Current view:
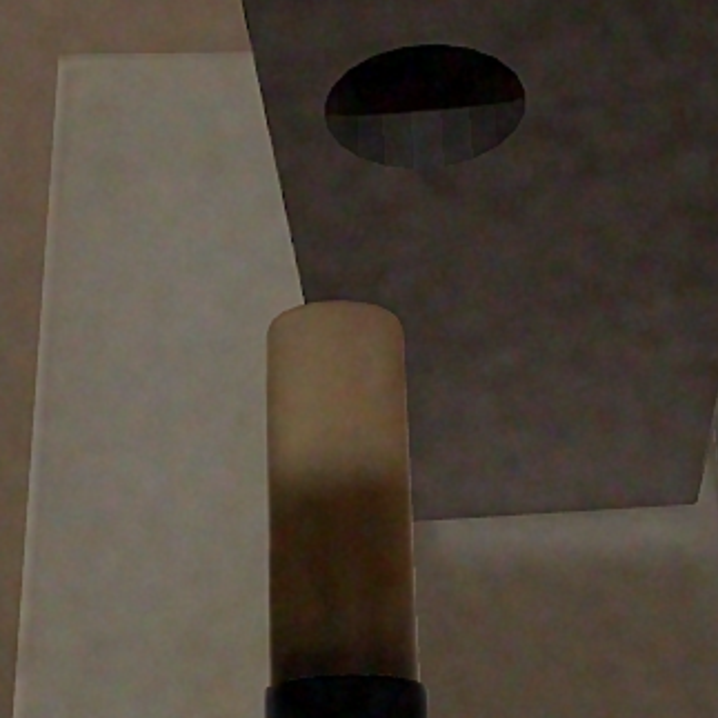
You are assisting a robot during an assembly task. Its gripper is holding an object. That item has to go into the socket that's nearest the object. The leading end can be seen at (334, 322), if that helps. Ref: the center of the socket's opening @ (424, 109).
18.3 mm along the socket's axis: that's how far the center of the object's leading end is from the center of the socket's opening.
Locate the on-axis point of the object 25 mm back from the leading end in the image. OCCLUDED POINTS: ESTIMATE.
(344, 670)
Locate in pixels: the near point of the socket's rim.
(424, 44)
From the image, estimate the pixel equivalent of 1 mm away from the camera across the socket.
8.1
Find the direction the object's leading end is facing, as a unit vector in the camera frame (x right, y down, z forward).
[-0.02, -0.95, 0.31]
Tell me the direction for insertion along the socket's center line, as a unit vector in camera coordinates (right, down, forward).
[-0.02, -0.90, 0.43]
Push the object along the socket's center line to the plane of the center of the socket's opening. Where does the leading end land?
(327, 111)
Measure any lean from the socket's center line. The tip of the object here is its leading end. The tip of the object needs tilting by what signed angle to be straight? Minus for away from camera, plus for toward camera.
-7°
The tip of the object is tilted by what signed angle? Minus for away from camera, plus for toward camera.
+7°
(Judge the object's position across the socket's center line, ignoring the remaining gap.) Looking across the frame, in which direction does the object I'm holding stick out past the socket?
To the left.
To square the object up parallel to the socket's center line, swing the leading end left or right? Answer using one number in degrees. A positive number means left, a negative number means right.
0
